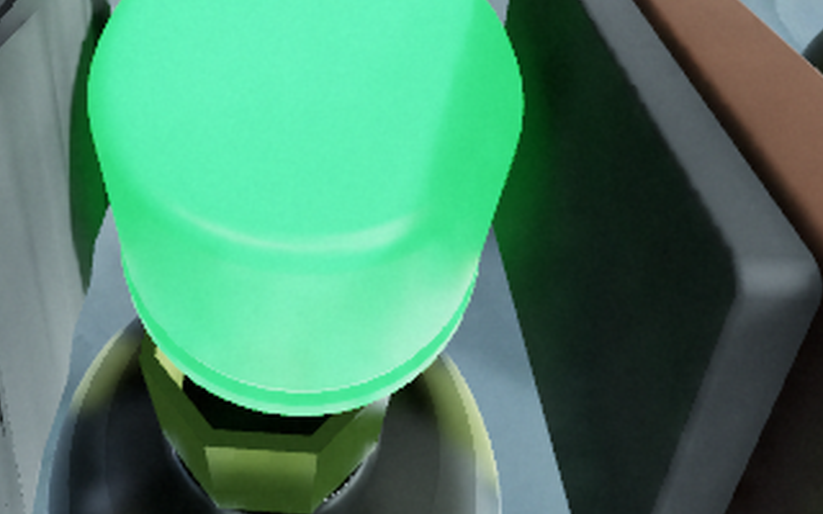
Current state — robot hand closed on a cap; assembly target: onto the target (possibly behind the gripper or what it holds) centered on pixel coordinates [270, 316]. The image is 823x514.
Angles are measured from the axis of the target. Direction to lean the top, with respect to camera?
Away from the camera.
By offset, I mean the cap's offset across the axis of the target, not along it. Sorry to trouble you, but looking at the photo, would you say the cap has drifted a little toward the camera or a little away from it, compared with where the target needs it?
away
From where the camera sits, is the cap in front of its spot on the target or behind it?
behind
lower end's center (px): (298, 233)
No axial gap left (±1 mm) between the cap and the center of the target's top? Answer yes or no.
no
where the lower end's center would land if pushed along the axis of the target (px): (297, 286)
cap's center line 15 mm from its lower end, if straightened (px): (302, 134)
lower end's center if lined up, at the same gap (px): (269, 264)
